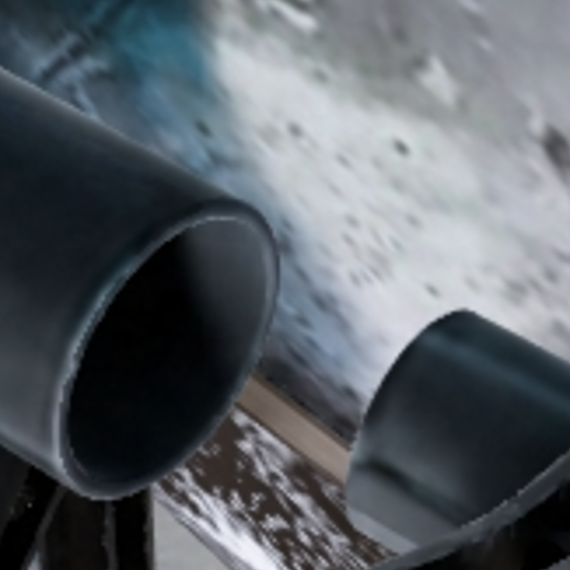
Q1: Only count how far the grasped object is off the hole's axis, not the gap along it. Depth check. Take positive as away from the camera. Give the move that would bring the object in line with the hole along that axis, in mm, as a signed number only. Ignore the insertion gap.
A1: +4.9

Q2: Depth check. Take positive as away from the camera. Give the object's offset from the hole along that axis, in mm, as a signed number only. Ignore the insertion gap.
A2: -4.9

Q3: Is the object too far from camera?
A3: No

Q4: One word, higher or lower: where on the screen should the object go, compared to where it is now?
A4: lower

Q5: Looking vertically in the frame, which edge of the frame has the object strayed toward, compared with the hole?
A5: The top edge

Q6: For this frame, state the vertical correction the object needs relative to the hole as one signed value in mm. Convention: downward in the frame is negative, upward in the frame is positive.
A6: -5.1 mm
